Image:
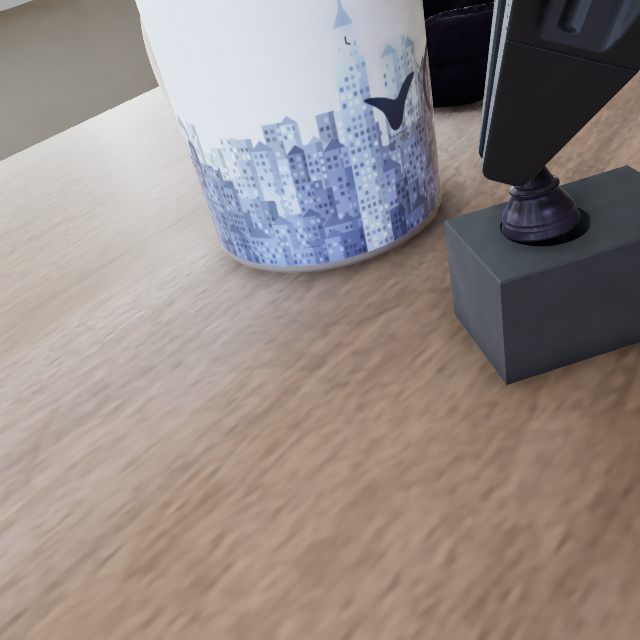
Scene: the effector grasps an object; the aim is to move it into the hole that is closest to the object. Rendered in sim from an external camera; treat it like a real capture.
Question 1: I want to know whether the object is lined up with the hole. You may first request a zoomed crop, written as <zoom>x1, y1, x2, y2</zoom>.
<zoom>440, 90, 620, 270</zoom>
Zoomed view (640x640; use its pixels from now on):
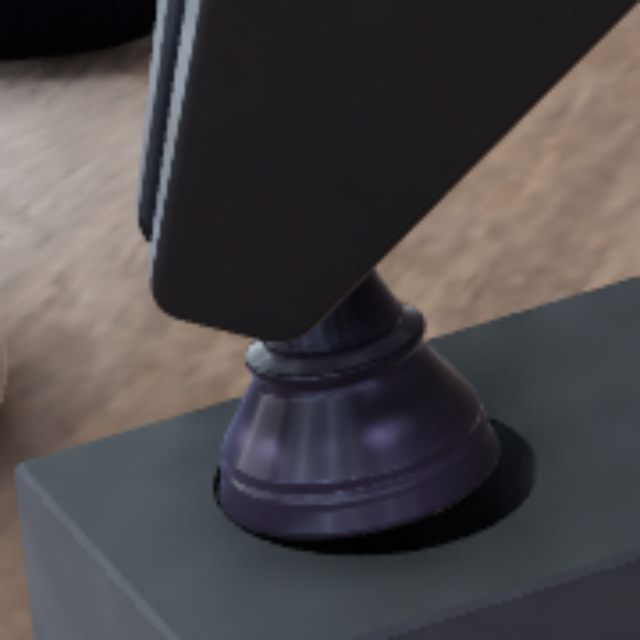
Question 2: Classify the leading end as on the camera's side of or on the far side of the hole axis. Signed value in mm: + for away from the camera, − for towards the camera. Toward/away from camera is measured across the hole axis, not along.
-2.2
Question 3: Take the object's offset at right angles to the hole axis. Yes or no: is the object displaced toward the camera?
Yes
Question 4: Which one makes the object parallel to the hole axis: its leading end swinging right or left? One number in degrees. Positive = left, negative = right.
+7
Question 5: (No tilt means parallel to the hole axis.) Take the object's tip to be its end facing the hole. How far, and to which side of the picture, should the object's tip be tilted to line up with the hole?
7° to the left
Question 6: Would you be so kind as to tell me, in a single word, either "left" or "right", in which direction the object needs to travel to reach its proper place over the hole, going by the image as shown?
right
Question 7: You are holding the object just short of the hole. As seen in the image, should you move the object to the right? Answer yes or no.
Yes
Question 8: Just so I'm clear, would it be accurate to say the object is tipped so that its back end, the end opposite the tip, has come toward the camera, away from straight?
No
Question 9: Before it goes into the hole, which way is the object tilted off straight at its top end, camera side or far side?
Far side
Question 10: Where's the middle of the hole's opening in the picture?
[372, 474]
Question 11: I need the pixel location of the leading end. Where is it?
[356, 474]
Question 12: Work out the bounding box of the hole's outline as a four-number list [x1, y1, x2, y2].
[213, 400, 537, 555]
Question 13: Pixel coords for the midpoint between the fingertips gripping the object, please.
[225, 298]
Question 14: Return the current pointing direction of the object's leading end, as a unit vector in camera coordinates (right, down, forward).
[0.31, 0.82, 0.48]
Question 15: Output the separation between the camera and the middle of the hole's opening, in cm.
19.3 cm
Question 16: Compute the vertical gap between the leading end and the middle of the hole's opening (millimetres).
1.3
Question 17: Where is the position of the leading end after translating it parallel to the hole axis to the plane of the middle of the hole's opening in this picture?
[357, 490]
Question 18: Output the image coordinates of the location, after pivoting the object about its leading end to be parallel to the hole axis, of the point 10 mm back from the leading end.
[354, 353]
